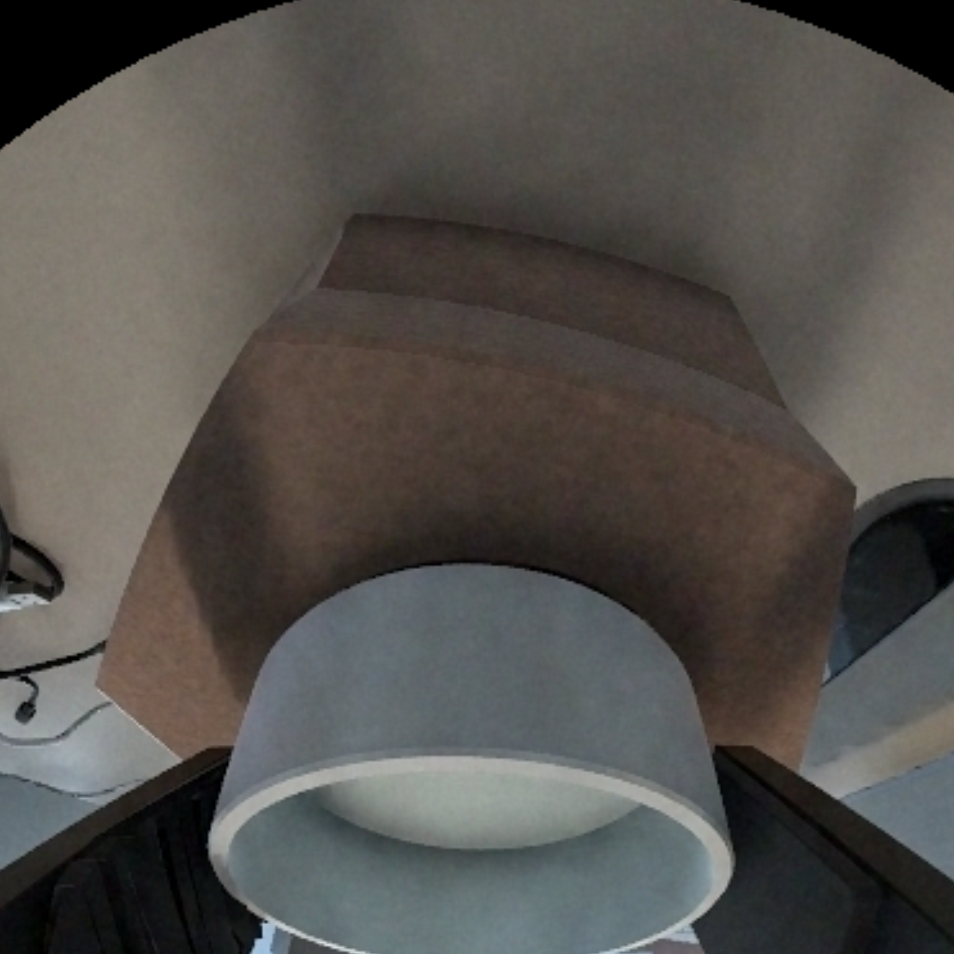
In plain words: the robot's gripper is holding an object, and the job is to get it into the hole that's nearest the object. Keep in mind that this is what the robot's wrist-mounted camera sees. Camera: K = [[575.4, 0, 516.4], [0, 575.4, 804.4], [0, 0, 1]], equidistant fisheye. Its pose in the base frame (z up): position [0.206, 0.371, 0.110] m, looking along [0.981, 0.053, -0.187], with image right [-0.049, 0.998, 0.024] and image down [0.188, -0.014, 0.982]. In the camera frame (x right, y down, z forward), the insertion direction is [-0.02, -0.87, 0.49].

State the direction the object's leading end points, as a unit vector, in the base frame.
[0.34, 0.03, -0.94]

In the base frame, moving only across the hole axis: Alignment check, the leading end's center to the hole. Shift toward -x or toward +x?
+x

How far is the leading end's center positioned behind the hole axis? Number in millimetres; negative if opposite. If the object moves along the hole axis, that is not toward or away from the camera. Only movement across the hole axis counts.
-7.6

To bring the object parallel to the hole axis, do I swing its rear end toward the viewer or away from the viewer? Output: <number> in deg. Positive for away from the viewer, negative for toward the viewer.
1
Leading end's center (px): (473, 739)
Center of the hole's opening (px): (474, 727)
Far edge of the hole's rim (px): (473, 823)
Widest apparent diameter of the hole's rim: 412 px
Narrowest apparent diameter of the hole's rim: 263 px
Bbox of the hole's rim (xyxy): [269, 559, 681, 823]
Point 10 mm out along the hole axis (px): (473, 775)
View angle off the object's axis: 53°
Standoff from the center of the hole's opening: 8.1 mm
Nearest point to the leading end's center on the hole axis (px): (474, 766)
